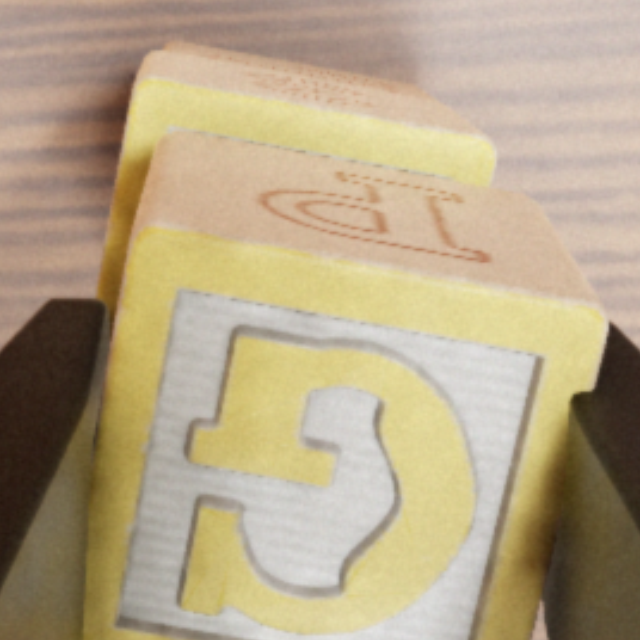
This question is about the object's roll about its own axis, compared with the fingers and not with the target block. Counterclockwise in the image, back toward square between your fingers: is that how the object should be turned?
Yes
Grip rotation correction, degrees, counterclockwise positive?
+9°
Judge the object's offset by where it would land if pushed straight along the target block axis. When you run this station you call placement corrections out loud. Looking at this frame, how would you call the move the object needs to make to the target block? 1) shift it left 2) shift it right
1
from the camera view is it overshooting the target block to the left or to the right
to the right
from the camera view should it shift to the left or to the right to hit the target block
to the left
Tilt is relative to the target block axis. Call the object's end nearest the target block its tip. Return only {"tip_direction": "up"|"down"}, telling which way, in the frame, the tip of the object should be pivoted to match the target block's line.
{"tip_direction": "down"}
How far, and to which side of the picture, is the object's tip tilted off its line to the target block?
2° to the right
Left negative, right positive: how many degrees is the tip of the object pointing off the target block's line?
2°
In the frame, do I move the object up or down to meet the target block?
up
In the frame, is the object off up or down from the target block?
down
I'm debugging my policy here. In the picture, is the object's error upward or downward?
Downward
